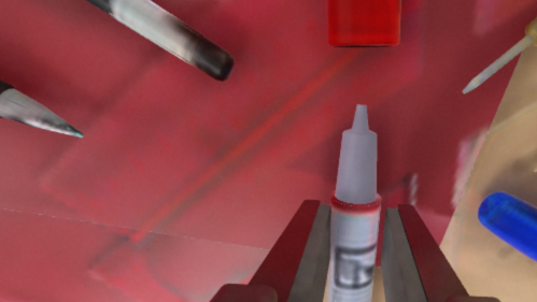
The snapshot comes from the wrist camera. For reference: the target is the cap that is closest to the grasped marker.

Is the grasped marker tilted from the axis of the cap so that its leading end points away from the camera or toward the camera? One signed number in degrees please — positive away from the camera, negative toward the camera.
+1.7
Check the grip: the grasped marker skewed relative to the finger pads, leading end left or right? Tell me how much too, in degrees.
1.2° right
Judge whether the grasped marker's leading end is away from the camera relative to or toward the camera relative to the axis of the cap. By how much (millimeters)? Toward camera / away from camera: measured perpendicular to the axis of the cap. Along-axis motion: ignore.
Hard to tell from this view: somewhere between 3.0 mm toward and 27.0 mm away. A closer look or another angle would help.
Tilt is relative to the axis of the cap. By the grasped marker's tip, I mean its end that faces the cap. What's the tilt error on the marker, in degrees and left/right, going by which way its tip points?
3.9° right
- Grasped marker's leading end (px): (361, 105)
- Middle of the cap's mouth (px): (363, 46)
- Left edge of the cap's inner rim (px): (333, 46)
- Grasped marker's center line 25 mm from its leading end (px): (354, 198)
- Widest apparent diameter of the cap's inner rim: 60 px
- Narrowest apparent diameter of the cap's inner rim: 2 px
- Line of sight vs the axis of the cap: 88.3°
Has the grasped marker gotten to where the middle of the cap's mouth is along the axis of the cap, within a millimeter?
No
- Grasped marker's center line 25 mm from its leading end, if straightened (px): (360, 197)
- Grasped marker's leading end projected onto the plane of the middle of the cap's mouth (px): (362, 46)
